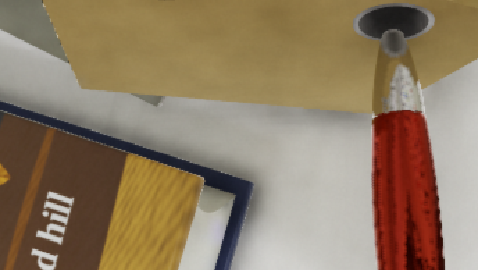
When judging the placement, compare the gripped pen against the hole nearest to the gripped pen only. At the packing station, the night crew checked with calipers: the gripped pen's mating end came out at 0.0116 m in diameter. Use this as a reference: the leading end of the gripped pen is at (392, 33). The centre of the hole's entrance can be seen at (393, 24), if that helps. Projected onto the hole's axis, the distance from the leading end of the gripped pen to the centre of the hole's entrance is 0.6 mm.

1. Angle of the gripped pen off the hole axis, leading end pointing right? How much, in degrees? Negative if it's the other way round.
-1

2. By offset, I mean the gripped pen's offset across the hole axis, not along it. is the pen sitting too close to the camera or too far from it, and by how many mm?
too far from the camera, 2.3 mm

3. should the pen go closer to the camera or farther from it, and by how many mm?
closer to the camera, 2.3 mm

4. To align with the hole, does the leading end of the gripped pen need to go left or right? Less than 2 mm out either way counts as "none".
none
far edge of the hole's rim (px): (394, 39)
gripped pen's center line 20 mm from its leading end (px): (401, 144)
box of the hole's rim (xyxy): [358, 6, 428, 39]
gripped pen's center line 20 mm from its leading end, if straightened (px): (399, 143)
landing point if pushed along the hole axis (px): (392, 30)
